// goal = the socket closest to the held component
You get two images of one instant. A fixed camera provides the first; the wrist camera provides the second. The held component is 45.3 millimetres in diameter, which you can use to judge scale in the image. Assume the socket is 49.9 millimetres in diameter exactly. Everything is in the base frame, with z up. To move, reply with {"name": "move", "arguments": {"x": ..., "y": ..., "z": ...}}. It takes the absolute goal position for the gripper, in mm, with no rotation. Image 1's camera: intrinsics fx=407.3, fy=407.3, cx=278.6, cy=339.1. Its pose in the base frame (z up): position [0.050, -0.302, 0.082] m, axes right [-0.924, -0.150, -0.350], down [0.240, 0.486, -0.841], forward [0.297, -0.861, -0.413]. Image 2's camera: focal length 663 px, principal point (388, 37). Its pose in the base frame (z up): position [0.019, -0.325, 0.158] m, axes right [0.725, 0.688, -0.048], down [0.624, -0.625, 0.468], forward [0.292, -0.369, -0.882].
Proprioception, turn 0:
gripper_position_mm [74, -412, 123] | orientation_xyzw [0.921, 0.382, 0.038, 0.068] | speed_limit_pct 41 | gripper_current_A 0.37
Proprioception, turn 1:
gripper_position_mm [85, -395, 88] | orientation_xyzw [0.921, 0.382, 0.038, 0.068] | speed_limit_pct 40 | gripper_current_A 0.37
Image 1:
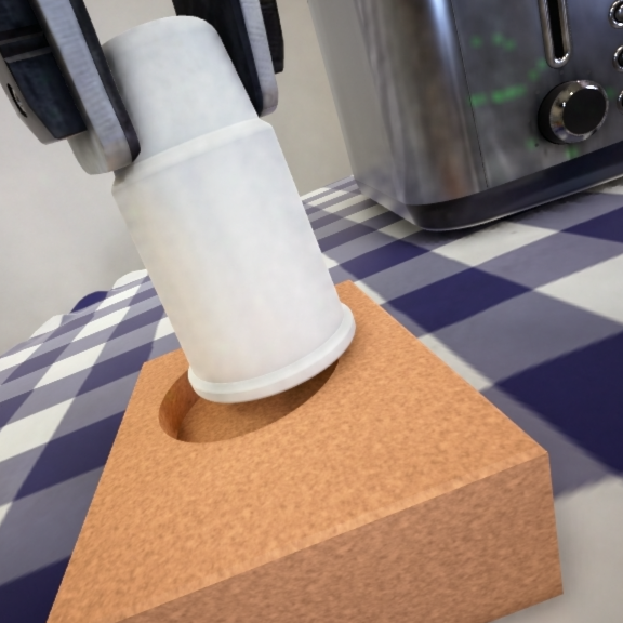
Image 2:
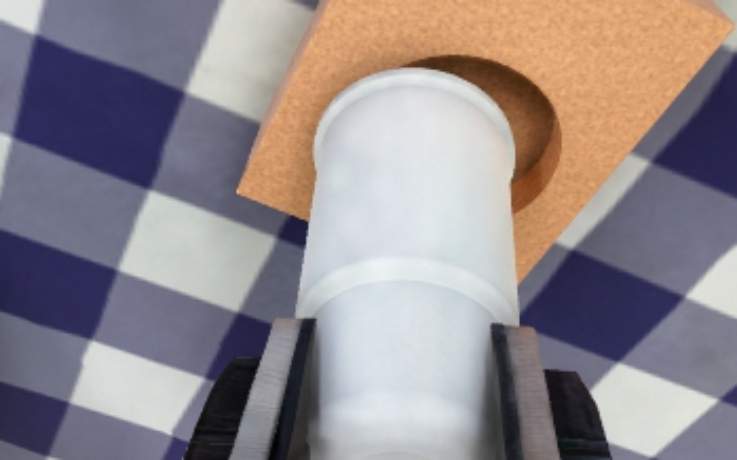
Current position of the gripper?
[85, -395, 88]
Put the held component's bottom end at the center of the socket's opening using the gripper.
{"name": "move", "arguments": {"x": 92, "y": -389, "z": 86}}
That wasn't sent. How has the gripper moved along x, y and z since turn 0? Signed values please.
[11, 17, -35]
